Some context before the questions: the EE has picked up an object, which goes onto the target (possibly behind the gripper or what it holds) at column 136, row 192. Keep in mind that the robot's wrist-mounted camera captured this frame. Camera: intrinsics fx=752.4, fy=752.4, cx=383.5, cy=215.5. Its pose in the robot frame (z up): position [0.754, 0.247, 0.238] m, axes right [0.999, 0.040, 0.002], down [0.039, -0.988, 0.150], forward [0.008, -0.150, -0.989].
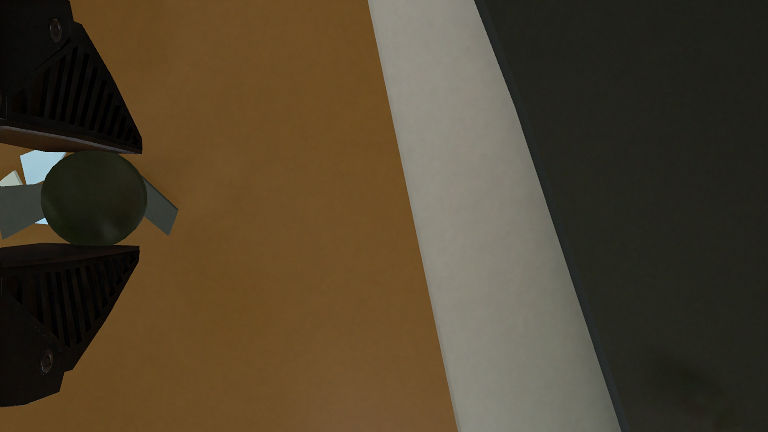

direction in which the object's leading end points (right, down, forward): [-0.16, -0.13, 0.98]
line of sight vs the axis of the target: 19°
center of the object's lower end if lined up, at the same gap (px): (100, 206)

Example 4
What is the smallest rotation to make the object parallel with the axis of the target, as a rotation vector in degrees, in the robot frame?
[1, -9, 0]

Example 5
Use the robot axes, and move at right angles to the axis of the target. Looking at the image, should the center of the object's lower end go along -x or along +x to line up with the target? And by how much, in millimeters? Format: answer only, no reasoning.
0.8 mm +x

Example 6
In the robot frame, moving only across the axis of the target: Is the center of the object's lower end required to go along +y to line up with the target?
no
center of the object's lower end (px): (97, 197)

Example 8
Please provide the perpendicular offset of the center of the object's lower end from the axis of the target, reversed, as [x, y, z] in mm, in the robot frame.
[0.8, -2.4, 0.0]
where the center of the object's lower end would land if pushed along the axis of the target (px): (134, 185)

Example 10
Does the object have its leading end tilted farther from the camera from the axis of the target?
yes
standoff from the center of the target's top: 30.2 mm
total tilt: 9°
